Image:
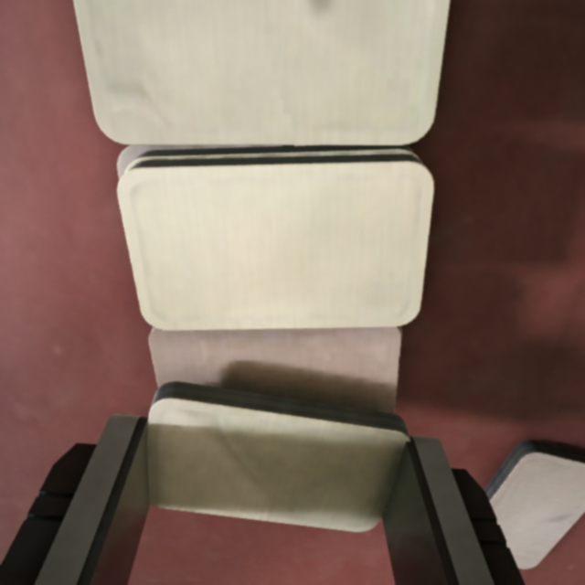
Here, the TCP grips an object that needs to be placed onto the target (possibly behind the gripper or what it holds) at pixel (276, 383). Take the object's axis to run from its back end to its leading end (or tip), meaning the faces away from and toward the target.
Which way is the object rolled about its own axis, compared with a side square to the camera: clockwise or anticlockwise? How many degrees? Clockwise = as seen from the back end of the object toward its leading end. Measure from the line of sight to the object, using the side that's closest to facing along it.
10° clockwise
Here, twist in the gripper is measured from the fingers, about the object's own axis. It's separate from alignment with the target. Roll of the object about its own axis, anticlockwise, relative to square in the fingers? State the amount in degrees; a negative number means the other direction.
-6
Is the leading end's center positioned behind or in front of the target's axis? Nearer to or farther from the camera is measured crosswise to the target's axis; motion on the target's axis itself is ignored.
Behind
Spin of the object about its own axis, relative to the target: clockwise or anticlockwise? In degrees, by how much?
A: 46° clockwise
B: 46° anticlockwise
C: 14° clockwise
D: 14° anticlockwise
C
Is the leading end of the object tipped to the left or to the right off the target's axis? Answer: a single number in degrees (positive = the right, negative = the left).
-1
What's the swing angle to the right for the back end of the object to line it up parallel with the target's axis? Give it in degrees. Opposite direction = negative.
-1
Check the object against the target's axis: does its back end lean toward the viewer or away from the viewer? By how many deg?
0°
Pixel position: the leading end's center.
[273, 452]
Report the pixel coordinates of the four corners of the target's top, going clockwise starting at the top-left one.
[143, 323], [404, 318], [394, 435], [167, 438]
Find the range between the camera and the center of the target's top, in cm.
10.1 cm
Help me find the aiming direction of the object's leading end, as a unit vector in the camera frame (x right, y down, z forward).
[-0.01, -0.49, 0.87]
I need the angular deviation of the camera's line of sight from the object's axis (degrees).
47
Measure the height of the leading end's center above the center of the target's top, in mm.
7.2
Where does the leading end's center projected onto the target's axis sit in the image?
[275, 408]
